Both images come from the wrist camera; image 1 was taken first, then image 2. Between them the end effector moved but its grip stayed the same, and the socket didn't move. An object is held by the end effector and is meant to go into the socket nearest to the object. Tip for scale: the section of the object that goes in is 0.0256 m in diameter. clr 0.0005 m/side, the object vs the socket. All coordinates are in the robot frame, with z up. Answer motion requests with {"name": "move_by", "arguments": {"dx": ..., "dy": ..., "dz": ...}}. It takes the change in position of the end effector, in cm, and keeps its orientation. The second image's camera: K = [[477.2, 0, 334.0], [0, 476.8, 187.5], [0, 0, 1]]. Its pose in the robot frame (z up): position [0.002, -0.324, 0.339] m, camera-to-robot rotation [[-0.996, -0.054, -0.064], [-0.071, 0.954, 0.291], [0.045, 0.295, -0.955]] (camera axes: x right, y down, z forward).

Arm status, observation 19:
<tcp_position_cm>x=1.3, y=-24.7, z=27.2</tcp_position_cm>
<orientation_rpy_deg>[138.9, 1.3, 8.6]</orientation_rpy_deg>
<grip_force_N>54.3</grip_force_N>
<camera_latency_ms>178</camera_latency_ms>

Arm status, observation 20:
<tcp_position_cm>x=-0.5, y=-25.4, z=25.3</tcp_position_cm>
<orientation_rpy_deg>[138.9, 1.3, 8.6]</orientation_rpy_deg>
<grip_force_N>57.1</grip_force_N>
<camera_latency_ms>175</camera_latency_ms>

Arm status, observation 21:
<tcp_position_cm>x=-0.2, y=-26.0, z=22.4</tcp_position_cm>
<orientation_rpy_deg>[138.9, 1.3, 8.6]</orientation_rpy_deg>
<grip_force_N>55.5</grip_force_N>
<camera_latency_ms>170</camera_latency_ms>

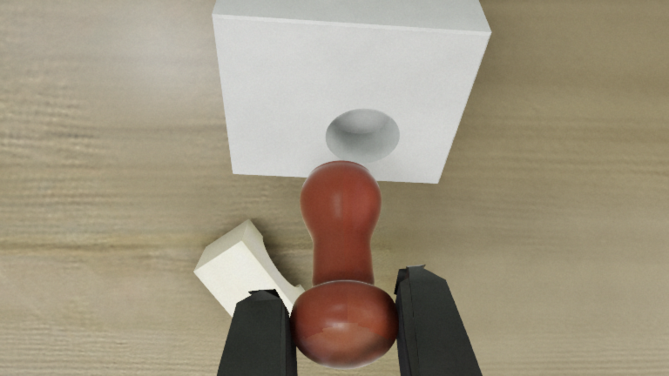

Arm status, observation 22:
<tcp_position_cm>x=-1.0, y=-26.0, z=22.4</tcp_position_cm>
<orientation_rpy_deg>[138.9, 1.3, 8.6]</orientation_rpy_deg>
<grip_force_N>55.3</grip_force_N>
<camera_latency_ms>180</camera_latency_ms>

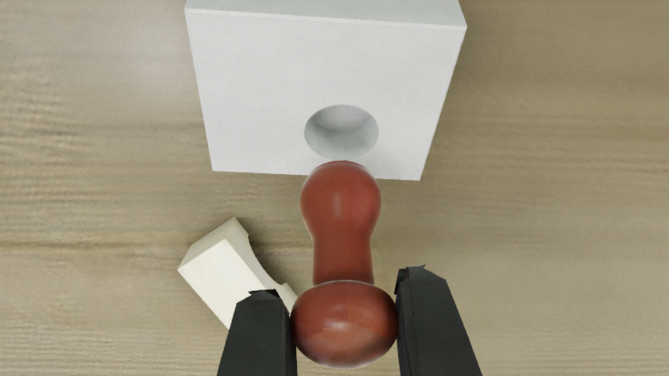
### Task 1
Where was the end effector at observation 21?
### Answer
x=-0.2, y=-26.0, z=22.4
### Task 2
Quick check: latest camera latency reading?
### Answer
180 ms
